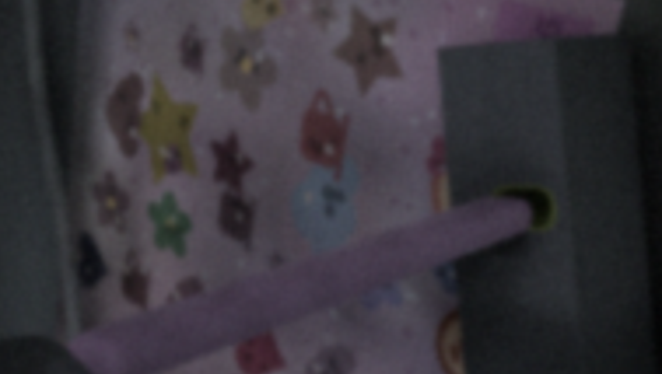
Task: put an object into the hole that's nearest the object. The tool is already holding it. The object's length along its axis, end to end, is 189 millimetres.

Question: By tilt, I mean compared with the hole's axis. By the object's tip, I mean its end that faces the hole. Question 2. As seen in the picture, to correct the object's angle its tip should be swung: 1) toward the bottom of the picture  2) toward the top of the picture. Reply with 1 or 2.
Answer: 1
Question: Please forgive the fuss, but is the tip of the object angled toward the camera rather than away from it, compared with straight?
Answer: Yes
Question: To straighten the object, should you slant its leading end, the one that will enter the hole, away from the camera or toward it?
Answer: away
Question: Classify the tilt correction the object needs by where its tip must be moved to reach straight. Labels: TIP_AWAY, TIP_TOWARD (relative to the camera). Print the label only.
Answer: TIP_AWAY
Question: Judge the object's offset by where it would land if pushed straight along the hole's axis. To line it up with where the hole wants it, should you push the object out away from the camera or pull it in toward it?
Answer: Pull in
